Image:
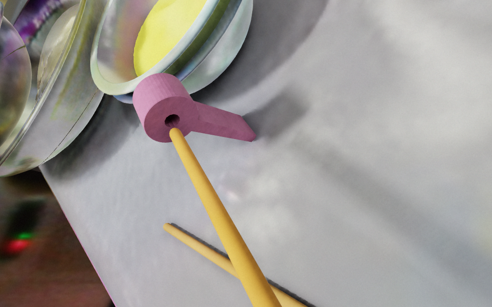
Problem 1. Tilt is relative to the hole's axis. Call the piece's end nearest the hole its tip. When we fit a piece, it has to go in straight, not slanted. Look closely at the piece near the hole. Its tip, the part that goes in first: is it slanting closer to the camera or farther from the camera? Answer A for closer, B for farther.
B
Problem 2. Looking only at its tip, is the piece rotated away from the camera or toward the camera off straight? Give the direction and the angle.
Away from the camera, 9.2°
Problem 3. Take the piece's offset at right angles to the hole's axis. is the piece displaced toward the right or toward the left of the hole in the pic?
toward the left
